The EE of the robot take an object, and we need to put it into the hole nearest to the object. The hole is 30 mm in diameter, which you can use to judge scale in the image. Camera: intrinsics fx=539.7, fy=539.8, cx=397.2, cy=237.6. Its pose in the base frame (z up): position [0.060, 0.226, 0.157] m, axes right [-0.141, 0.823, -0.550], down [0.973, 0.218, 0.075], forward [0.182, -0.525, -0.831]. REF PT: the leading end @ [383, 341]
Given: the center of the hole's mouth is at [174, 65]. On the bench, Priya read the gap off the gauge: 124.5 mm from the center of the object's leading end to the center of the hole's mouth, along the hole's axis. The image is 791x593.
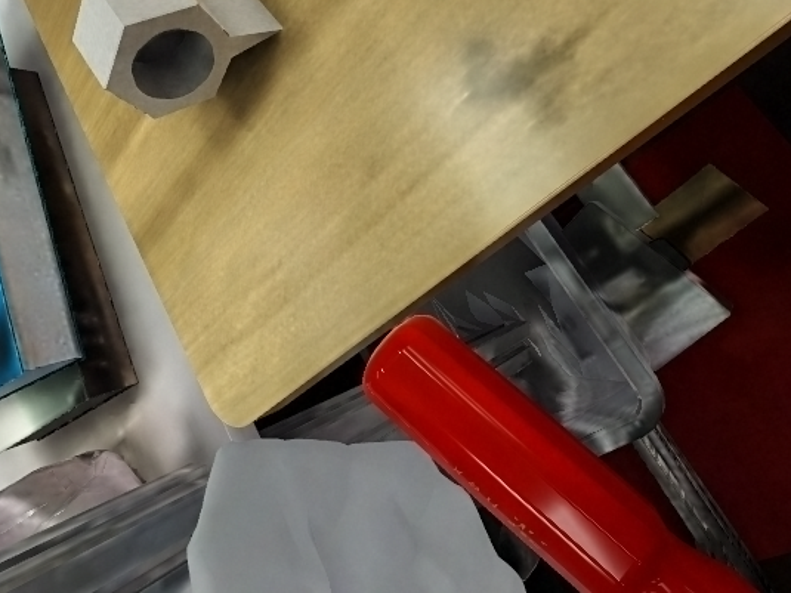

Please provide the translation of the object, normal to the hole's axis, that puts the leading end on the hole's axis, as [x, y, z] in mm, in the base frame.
[0.7, -0.5, 1.6]
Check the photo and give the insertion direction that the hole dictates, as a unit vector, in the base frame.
[-0.57, -0.82, 0.00]
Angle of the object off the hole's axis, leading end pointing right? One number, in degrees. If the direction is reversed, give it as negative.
-12
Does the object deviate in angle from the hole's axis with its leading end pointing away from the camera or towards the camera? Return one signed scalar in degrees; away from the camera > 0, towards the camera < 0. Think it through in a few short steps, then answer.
If it were straight, the object would be seen about 79° from end-on
It's seen about 81° from end-on
Its back end leans 81 - 79 = 2° away from the camera, so its leading end points towards the camera
So: -2
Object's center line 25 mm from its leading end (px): [452, 402]
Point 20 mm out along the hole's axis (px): [201, 102]
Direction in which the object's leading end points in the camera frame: [-0.75, -0.61, 0.25]
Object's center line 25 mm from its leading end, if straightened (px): [438, 416]
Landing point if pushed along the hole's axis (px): [179, 64]
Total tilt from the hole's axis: 12°
